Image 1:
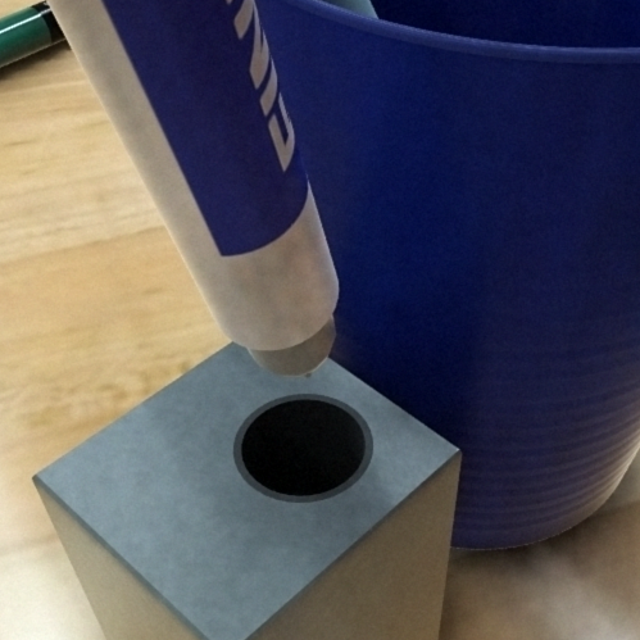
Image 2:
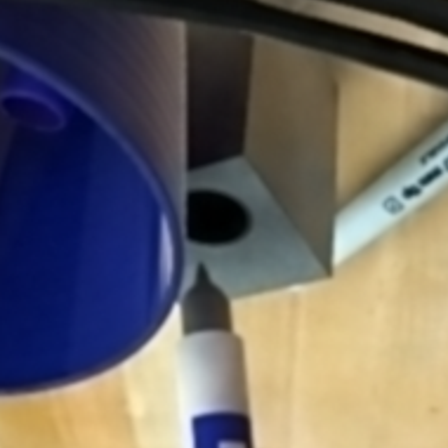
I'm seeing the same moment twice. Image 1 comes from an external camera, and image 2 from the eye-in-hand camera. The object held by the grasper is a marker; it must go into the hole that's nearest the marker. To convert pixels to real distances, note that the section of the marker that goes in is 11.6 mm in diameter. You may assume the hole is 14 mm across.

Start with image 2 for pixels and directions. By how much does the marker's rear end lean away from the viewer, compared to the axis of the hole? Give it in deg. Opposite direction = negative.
11
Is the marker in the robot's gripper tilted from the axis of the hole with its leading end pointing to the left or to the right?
left
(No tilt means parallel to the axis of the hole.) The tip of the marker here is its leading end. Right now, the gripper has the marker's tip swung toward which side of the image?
Left
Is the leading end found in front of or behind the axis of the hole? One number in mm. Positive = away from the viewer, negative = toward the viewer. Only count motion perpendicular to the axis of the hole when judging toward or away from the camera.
-1.1
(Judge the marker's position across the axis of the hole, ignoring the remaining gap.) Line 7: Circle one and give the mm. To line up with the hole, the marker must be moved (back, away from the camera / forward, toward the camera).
Back, away from the camera, 1.1 mm
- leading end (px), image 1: (307, 374)
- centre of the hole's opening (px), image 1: (303, 445)
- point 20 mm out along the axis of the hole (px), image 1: (292, 315)
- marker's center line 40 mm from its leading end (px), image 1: (188, 80)
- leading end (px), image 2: (200, 263)
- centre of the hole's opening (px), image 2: (208, 218)
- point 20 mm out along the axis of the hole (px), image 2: (196, 308)
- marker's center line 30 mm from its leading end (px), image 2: (216, 431)
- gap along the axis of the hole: 11.2 mm
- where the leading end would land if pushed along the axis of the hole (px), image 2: (207, 214)
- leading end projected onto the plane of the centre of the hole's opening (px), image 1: (312, 442)
